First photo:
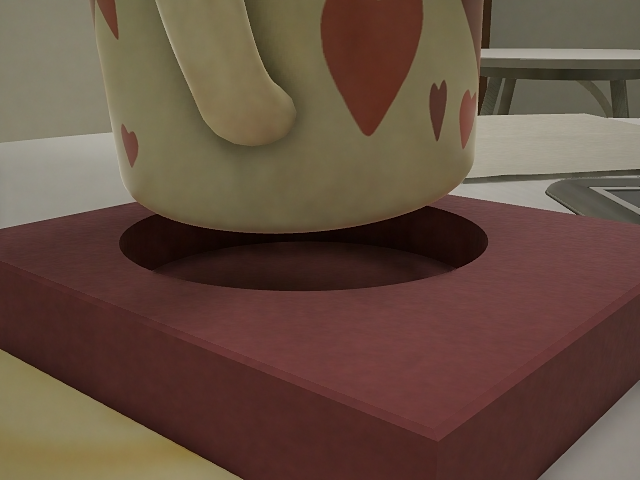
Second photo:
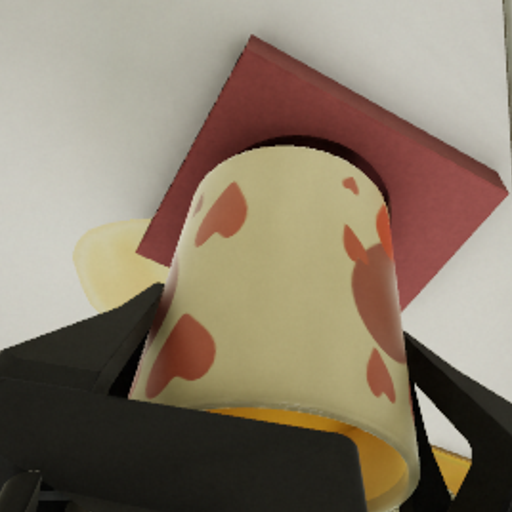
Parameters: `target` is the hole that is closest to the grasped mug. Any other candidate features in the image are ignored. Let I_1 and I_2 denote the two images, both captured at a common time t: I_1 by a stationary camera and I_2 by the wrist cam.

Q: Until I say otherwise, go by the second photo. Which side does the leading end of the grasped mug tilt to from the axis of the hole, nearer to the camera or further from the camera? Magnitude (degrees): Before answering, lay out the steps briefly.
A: If it were straight, the grasped mug would be seen about 35° from end-on
It's seen about 46° from end-on
Its rear end leans 46 - 35 = 11° further from the camera, so its leading end points nearer to the camera
Final answer: 11° nearer
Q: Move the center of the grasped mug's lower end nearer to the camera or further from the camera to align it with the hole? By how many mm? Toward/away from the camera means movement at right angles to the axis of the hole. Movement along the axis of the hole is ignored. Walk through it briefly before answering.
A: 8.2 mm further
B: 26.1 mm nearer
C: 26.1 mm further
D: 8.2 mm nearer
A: The second photo: leading end at (290, 218), hole at (299, 217)
The first photo: leading end at (298, 166), hole at (304, 231)
Let g be the gap along the axis, d the offset away from the second photo's camera, and s the offset to the right in the second photo
s ≈ -3.7 mm
In the second photo it looks 0.9 mm out along the axis: 0.58 g + 0.82 d + 0.01 s = 0.9
In the first photo it looks 15.1 mm out along the axis: 0.97 g - 0.25 d - 0.07 s = 15.1
Solving: g = 13.2 mm, d = -8.2 mm
Final answer: A
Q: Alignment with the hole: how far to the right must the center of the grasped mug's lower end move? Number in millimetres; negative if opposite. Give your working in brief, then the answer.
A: Leading end at (290, 218), hole at (299, 217)
Gap along the axis ≈ 13.2 mm
Pushed straight in, it lands at (291, 201)
Its miss has a component of 8.5 px to the left
Scale that way ≈ 2.29 px/mm
Offset = 8.5 / 2.29 = 3.7 mm
Final answer: 3.7
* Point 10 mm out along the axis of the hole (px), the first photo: (304, 187)
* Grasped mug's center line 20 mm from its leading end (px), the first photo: (293, 81)
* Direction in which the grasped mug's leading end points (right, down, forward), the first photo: [0.05, 0.90, 0.43]
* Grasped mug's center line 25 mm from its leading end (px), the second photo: (285, 266)
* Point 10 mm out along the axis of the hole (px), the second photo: (298, 231)
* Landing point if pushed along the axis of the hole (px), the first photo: (299, 221)
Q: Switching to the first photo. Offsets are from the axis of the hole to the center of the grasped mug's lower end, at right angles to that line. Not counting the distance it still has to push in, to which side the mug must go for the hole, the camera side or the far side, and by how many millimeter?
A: To the camera side, 8.9 mm.
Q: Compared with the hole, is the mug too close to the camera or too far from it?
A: Too far
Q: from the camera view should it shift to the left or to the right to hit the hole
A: to the right
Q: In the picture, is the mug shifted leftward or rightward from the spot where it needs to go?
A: It's shifted leftward.
